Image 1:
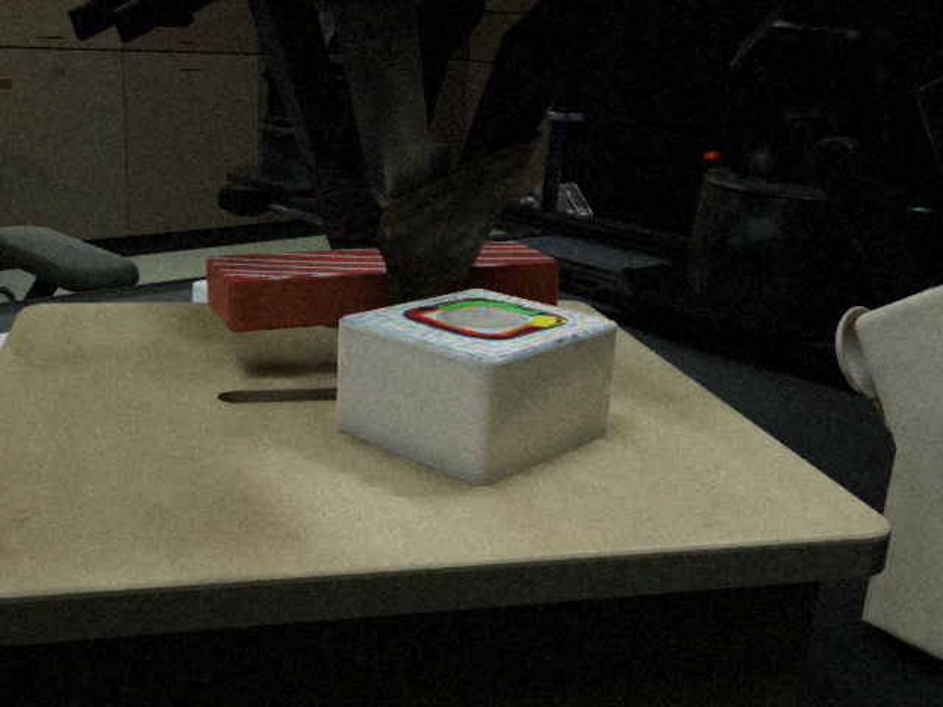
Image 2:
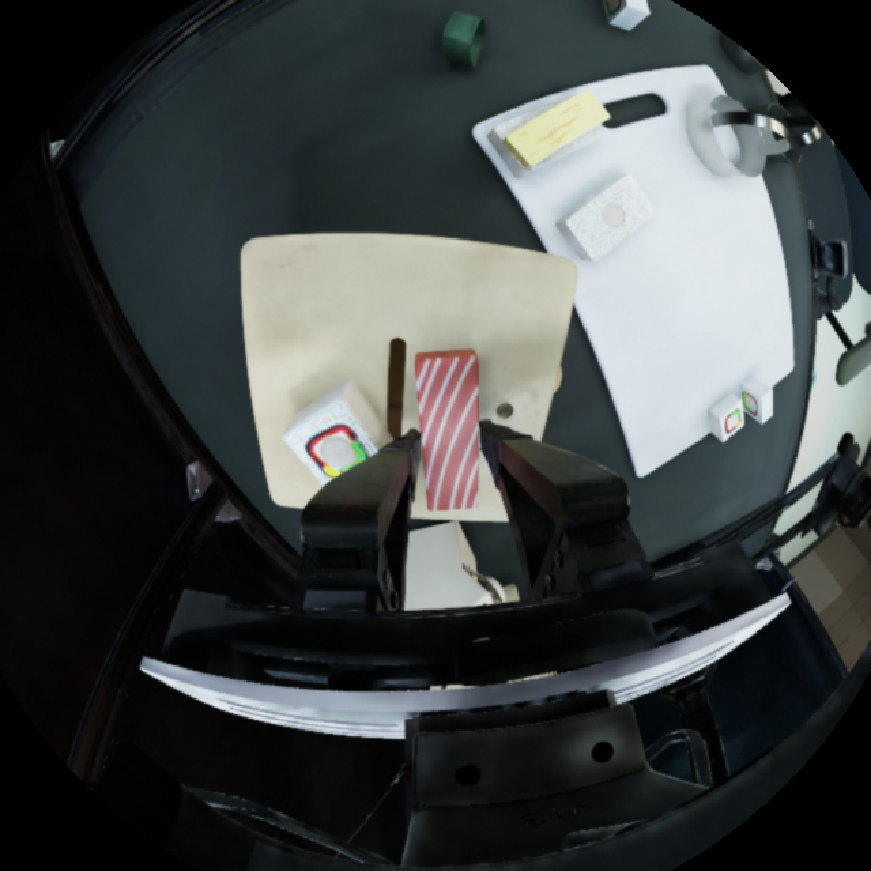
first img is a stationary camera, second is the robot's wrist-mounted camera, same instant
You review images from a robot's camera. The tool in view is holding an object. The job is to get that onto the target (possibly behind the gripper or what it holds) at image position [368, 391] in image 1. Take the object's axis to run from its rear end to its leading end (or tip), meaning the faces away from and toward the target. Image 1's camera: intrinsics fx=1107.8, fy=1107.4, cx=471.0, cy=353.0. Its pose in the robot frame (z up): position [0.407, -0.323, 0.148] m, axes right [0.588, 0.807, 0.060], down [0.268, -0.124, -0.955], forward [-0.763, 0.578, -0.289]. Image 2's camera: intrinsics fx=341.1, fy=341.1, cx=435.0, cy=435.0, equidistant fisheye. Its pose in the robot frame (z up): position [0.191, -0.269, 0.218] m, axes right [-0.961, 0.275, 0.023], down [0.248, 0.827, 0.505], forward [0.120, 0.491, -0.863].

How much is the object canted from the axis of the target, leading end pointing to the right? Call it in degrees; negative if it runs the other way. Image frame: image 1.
1
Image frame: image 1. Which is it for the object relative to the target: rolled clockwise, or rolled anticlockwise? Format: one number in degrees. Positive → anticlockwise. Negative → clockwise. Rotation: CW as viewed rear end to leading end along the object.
9
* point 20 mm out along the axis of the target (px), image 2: (392, 421)
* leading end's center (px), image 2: (448, 431)
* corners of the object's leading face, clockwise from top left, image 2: (414, 351), (474, 348), (475, 494), (427, 497)
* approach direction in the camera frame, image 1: [-0.06, 0.96, 0.29]
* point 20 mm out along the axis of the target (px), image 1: (371, 296)
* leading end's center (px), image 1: (386, 307)
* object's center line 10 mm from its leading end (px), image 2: (450, 442)
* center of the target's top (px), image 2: (396, 400)
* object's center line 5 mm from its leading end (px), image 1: (386, 285)
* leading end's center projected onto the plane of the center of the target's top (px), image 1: (384, 355)
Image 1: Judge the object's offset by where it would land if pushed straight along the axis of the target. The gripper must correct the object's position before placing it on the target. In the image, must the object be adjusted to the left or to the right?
To the left
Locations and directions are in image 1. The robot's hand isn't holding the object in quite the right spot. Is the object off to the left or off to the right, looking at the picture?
It's off to the right.
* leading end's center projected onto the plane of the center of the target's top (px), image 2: (447, 419)
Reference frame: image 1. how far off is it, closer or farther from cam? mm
farther, 25.7 mm
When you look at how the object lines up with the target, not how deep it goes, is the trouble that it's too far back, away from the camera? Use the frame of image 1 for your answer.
Yes
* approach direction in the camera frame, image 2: [-0.02, -0.51, 0.86]
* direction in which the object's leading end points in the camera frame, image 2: [-0.03, -0.48, 0.87]
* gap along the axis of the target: 11.3 mm
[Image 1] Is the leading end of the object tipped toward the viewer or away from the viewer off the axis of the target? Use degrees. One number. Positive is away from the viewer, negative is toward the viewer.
0
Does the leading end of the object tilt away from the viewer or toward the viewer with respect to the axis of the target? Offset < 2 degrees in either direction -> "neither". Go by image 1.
neither
